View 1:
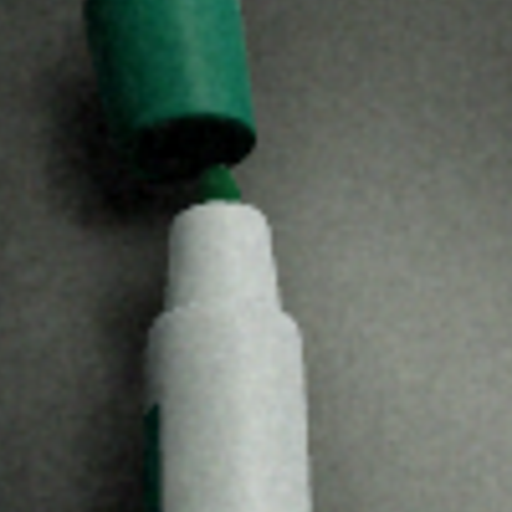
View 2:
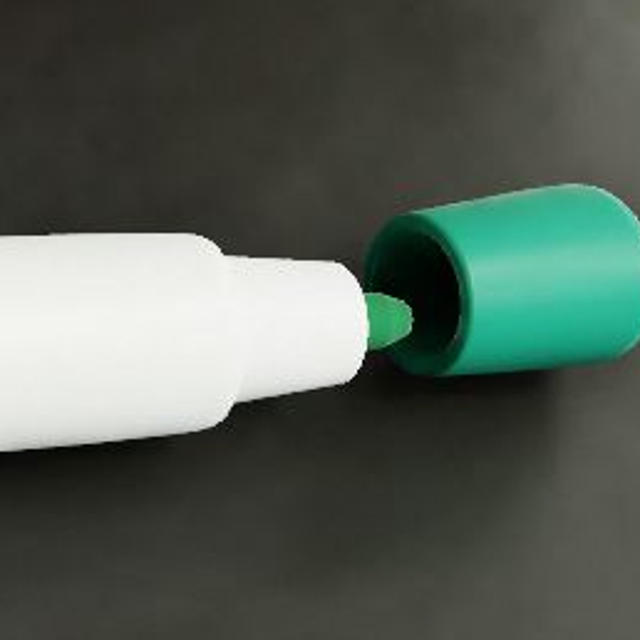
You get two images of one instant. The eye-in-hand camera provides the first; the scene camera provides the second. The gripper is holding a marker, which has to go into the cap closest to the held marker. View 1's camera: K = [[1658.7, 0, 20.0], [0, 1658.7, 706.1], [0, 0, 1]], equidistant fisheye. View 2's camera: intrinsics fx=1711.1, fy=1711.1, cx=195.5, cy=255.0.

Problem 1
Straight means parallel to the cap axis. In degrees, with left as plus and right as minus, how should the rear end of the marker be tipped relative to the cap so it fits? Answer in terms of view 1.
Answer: -6°
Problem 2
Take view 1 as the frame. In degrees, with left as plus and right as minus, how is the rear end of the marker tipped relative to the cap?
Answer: +6°
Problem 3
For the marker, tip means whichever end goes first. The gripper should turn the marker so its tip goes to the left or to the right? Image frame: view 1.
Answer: So the tip goes to the left.
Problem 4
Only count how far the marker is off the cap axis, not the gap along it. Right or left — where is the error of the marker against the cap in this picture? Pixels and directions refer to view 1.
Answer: Right
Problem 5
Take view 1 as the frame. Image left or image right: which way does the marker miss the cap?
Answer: Image right
